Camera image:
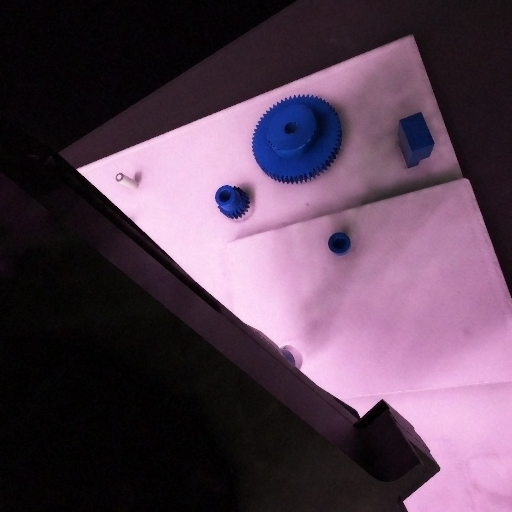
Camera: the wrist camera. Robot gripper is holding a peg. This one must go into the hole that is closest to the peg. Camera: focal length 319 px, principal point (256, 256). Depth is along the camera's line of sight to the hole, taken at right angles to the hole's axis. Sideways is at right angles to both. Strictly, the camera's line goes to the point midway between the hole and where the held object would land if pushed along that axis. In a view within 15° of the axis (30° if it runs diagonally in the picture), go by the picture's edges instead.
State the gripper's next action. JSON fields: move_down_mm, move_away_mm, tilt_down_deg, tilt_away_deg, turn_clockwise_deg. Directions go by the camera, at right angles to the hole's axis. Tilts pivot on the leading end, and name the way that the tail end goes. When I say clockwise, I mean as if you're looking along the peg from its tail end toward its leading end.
{"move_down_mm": -0.4, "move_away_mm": 3.2, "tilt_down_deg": 12, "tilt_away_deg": -4, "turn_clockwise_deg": 0}
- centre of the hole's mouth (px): (288, 359)
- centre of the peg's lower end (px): (281, 364)
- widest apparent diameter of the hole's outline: 30 px
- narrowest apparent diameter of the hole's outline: 27 px
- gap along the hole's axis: 27.4 mm
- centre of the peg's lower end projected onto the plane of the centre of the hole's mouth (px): (293, 357)
